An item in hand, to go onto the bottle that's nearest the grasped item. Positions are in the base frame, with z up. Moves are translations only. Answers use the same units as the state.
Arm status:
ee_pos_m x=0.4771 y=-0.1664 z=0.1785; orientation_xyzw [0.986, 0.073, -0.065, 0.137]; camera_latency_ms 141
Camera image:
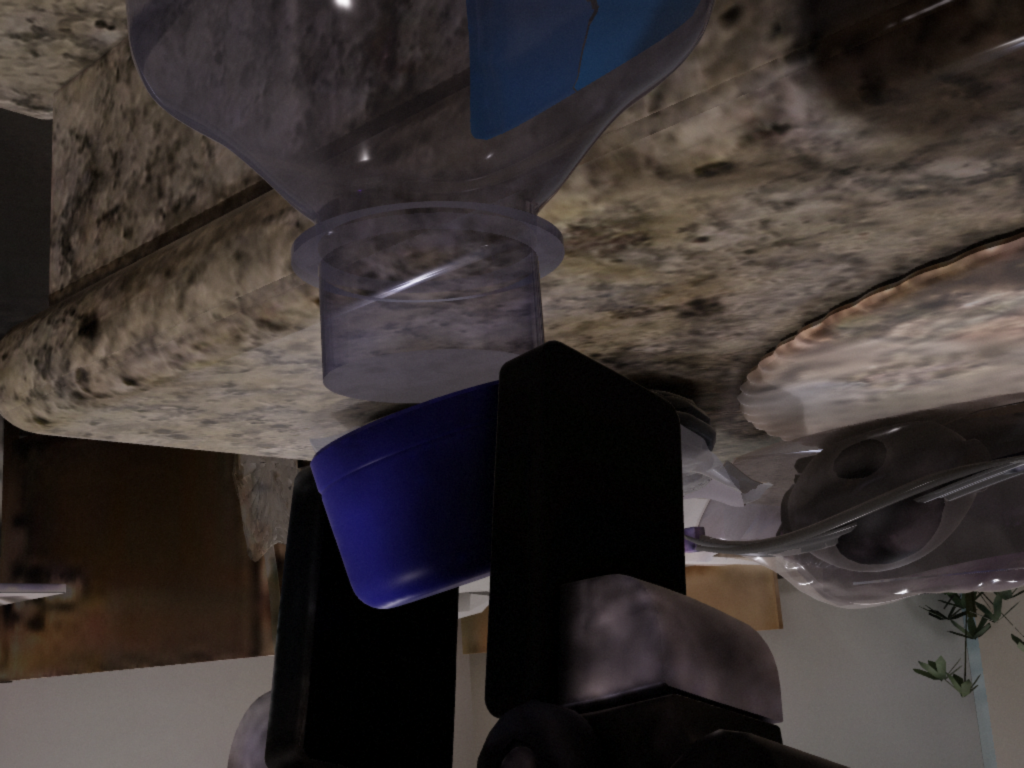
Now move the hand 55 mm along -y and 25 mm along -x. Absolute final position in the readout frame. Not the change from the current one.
x=0.4521 y=-0.2214 z=0.1785
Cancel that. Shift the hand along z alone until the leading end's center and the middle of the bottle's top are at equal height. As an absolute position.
x=0.4771 y=-0.1664 z=0.1736
